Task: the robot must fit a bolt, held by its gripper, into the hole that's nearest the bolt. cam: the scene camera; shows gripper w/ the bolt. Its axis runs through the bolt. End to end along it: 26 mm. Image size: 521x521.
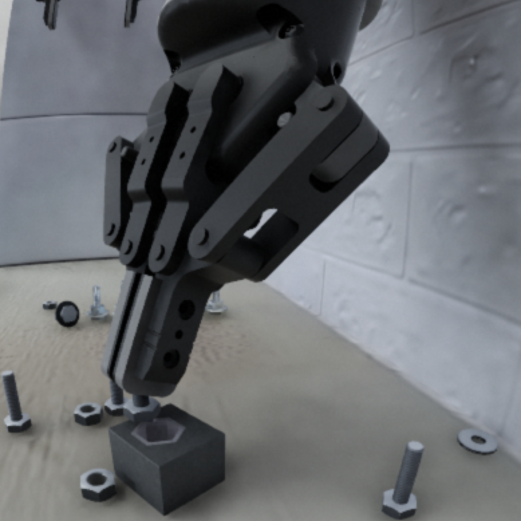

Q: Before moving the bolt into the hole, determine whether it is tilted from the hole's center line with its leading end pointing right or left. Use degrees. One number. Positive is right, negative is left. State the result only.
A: 1
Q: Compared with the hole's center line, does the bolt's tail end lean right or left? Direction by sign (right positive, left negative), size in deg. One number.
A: -1
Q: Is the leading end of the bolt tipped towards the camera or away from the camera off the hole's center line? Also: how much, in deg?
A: towards, 1°
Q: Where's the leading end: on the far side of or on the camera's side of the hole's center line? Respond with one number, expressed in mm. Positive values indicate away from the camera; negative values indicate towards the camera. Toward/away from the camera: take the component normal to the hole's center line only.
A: 9.0
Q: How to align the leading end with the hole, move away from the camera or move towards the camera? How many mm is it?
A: towards, 9.0 mm
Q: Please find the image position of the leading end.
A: (142, 414)
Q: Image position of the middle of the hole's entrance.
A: (158, 430)
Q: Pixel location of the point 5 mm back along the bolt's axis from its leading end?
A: (141, 401)
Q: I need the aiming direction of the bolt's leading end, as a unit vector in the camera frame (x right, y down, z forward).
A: [-0.02, 0.95, 0.32]
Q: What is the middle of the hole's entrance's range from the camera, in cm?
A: 14.4 cm
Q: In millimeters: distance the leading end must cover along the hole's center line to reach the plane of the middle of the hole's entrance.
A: 1.7 mm
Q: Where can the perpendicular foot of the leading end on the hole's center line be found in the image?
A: (158, 426)
